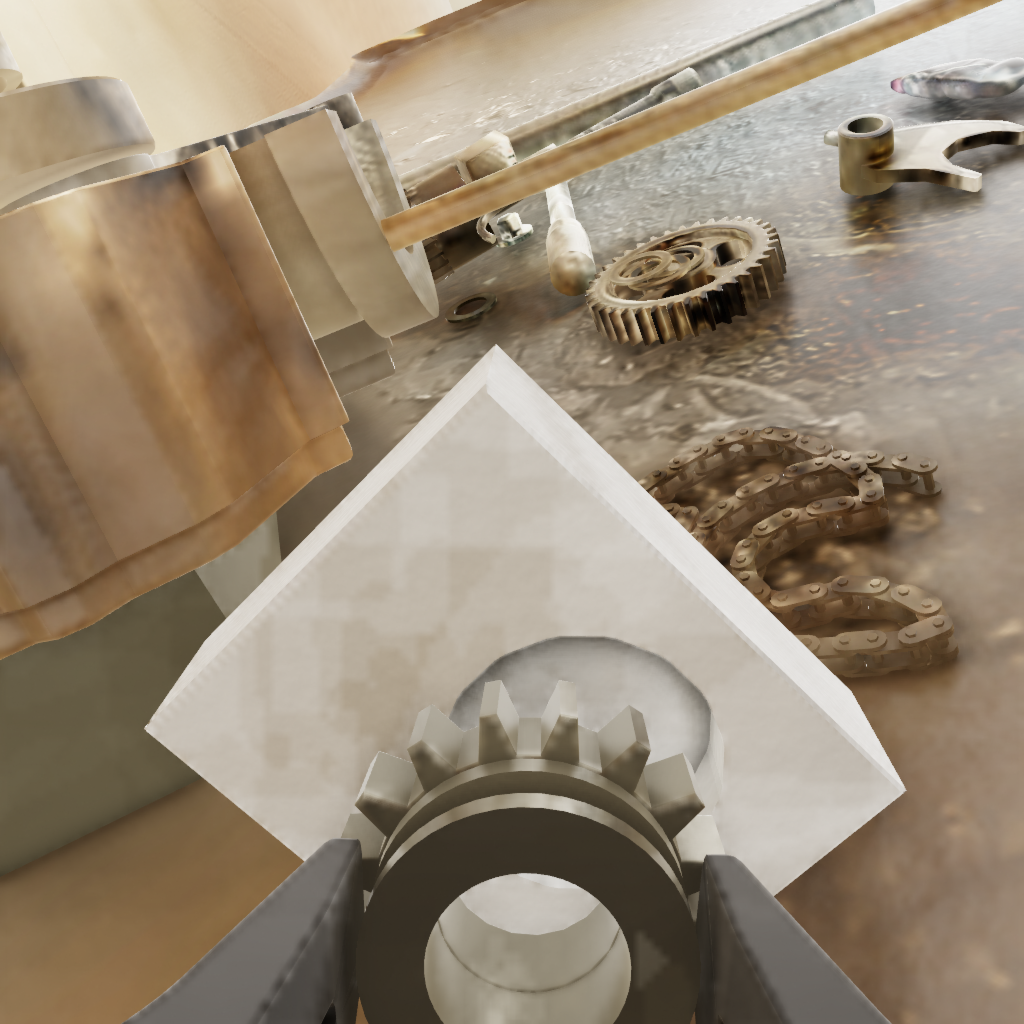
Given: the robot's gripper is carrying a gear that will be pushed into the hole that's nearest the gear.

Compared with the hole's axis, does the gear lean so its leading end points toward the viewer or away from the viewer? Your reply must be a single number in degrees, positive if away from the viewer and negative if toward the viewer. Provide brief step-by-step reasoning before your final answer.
Leading end at [530, 854]
20 mm back along its center line: [527, 957]
If it were straight, that would be at [527, 985]
The difference has a component of 26.1 px toward the viewer
At about 9.4 px/mm, that's 26.1 / 9.4 = 2.8 mm
Its tail end leans asin(2.8 / 20) = 8° that way, so its leading end points away from the viewer
Answer: 8
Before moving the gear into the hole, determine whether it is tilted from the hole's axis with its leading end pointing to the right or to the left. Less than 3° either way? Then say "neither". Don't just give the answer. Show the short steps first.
Leading end at [530, 854]
20 mm back along its center line: [527, 957]
If it were straight, that would be at [527, 985]
The difference has a component of 0.7 px to the right
At about 11.25 px/mm, that's 0.7 / 11.25 = 0.1 mm
Its tail end leans asin(0.1 / 20) = 0° that way
Answer: neither
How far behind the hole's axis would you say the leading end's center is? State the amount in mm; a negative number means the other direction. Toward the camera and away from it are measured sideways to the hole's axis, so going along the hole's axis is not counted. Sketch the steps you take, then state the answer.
Leading end at [530, 854], hole at [580, 767]
Gap along the axis ≈ 36.5 mm
Pushed straight in, it lands at [534, 697]
Its miss has a component of 69.8 px toward the viewer
Scale that way ≈ 6.55 px/mm
Offset = 69.8 / 6.55 = 10.7 mm
Answer: -10.7
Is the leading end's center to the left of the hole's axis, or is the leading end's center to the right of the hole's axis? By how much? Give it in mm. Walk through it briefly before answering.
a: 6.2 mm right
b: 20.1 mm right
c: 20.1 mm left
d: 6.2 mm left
Leading end at [530, 854], hole at [580, 767]
Gap along the axis ≈ 36.5 mm
Pushed straight in, it lands at [534, 697]
Its miss has a component of 45.0 px to the left
Scale that way ≈ 7.31 px/mm
Offset = 45.0 / 7.31 = 6.2 mm
Answer: d
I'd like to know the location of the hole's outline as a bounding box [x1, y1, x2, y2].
[438, 636, 724, 888]
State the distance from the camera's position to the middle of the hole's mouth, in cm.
16.4 cm
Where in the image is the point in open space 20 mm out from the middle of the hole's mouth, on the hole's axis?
[585, 850]
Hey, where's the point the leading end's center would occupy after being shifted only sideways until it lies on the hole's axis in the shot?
[589, 939]
